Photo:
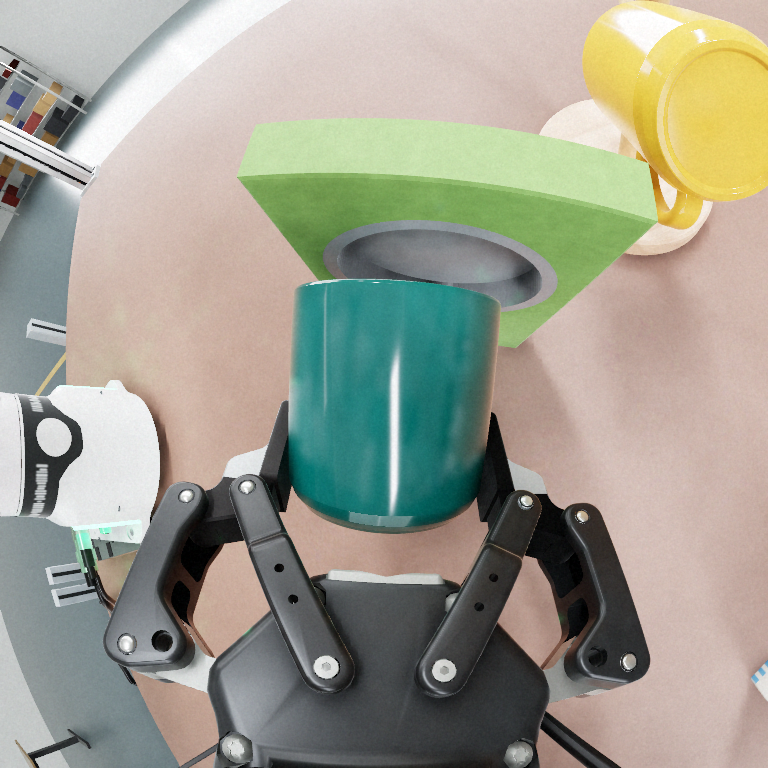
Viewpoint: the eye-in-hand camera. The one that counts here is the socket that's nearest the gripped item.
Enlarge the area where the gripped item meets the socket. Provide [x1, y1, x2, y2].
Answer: [160, 180, 610, 630]
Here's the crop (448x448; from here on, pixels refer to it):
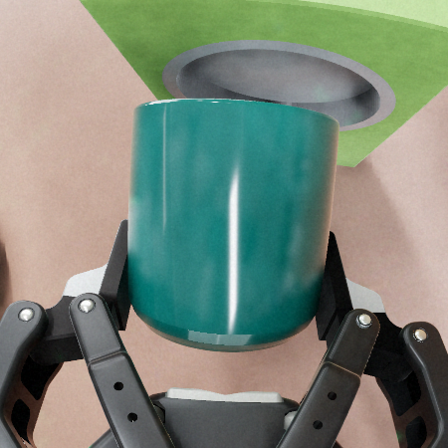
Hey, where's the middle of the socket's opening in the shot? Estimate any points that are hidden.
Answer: (277, 97)
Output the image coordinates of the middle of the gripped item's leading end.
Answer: (236, 116)
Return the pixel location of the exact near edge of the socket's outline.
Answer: (289, 51)
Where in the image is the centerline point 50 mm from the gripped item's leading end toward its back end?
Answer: (226, 255)
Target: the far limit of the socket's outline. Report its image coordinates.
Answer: (270, 126)
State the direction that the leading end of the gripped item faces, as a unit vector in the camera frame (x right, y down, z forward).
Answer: [0.07, -0.99, -0.10]
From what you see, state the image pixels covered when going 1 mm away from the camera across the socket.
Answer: 0.9
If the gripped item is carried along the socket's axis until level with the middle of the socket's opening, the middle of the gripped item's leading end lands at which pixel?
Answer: (240, 87)
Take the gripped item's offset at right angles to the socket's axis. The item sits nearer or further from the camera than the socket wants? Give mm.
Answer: Nearer, 6.0 mm.
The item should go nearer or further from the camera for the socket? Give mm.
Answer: Further, 6.0 mm.
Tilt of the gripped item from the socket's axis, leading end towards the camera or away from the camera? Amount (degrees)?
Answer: towards, 10 deg
